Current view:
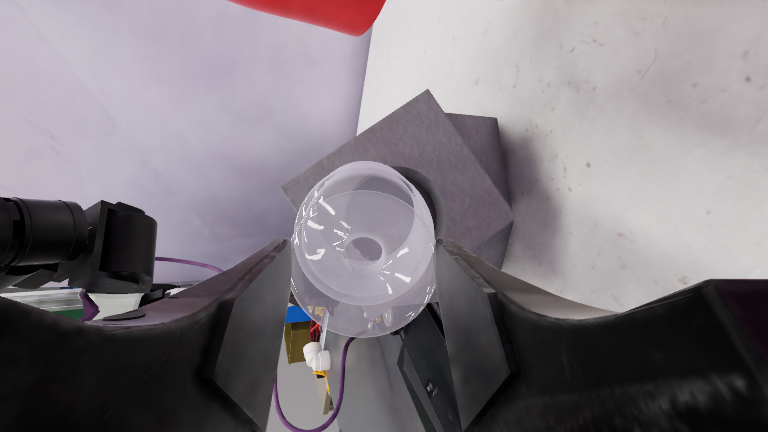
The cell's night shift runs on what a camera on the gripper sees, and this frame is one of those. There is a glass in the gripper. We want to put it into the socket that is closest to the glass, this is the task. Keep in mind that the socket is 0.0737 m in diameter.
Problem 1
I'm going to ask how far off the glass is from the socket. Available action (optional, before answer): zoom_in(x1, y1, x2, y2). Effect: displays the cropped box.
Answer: zoom_in(240, 70, 490, 320)
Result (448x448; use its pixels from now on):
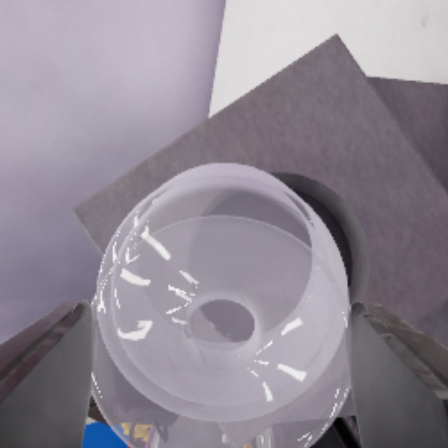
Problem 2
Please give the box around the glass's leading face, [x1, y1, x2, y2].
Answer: [130, 163, 318, 348]
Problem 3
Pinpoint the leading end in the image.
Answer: (224, 257)
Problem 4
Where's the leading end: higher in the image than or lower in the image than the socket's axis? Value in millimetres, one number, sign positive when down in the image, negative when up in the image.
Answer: -1
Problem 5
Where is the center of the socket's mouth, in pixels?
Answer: (279, 263)
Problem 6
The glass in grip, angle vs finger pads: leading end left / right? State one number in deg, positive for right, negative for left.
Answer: 0
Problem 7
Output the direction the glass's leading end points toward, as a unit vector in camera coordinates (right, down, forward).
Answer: [-0.04, -0.18, 0.98]
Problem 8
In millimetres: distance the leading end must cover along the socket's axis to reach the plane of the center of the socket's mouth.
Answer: Can't tell exactly from nearly end-on: probably 21 to 51 mm. A side view would help.
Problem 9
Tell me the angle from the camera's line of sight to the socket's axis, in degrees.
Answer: 6 degrees
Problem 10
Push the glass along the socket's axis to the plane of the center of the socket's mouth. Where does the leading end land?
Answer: (223, 261)
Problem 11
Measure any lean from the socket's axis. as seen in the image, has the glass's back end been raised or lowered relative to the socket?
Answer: it's been lowered.
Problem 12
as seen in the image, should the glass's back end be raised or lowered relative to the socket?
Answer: it should be raised.
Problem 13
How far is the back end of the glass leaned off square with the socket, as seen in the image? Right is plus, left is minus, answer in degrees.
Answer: -2°
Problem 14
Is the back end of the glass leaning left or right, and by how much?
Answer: Left, 2°
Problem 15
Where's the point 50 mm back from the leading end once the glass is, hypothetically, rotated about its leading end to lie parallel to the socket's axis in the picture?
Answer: (229, 249)
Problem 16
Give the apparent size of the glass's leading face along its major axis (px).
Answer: 189 px
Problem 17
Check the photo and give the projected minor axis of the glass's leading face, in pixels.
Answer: 185 px
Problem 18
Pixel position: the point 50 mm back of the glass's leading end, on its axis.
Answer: (223, 287)
